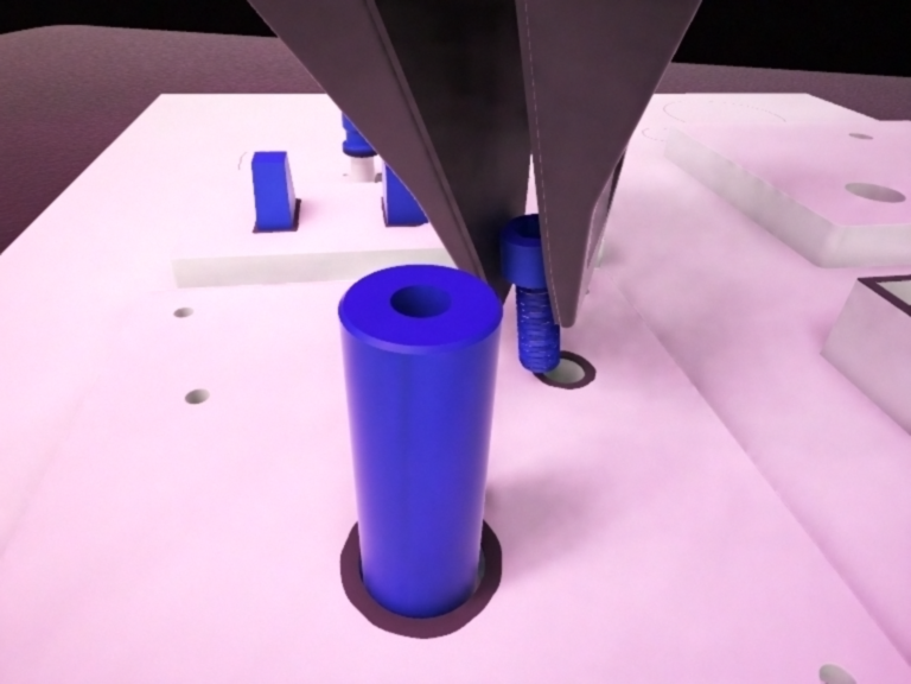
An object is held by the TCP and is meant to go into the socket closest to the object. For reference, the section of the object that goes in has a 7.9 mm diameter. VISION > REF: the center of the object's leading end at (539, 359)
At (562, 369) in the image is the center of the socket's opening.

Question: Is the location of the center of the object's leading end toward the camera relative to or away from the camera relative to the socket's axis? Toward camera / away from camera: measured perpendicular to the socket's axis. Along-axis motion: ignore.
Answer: Toward
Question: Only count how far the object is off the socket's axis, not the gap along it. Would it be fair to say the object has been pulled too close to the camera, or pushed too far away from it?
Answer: pulled
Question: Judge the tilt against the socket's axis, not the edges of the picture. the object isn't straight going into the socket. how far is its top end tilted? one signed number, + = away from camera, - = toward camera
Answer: -4°
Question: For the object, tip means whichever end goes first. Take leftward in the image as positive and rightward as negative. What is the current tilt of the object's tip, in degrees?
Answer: -7°
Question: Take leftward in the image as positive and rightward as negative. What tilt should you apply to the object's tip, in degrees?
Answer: 7°
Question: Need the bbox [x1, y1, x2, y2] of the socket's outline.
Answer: [540, 355, 584, 383]
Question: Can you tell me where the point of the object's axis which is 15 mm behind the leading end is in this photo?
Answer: (537, 294)
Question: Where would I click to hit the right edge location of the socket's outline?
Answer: (585, 372)
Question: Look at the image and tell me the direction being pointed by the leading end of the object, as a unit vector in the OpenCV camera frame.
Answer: [0.10, 0.79, 0.60]
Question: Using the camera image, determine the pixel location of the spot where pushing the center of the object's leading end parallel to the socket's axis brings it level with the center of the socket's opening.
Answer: (538, 369)
